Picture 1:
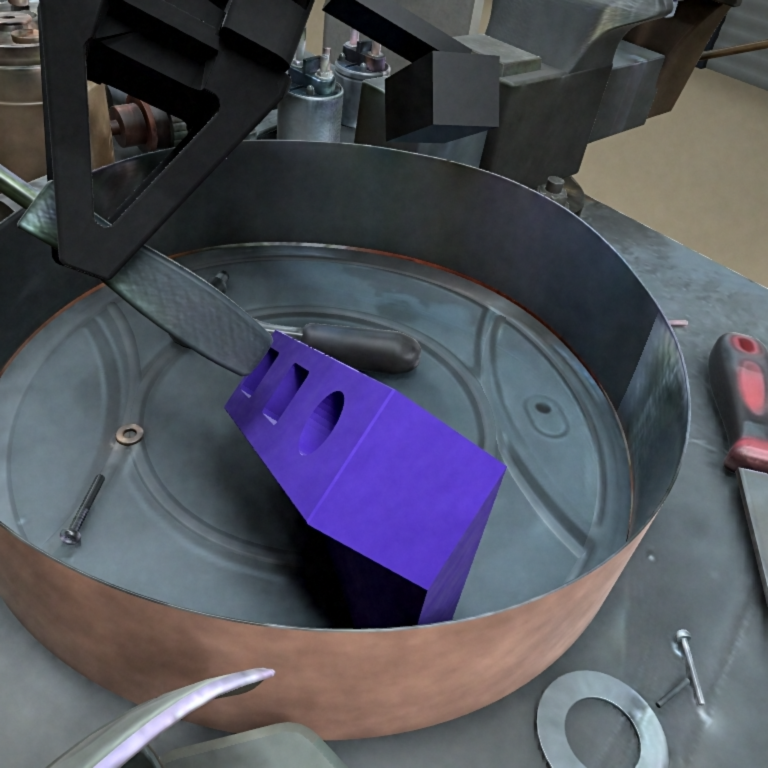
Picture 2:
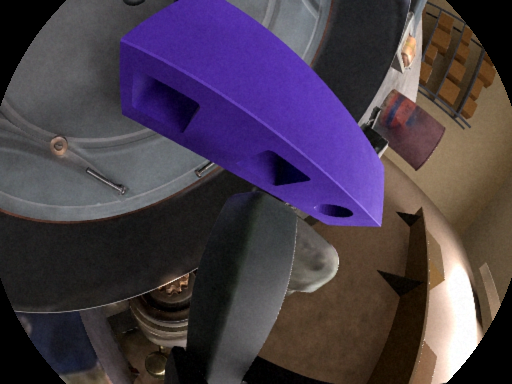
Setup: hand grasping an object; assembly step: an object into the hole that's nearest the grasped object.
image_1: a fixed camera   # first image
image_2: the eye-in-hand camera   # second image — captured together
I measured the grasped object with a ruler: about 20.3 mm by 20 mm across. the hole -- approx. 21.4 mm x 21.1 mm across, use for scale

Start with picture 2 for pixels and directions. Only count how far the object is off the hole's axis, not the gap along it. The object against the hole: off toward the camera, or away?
toward the camera
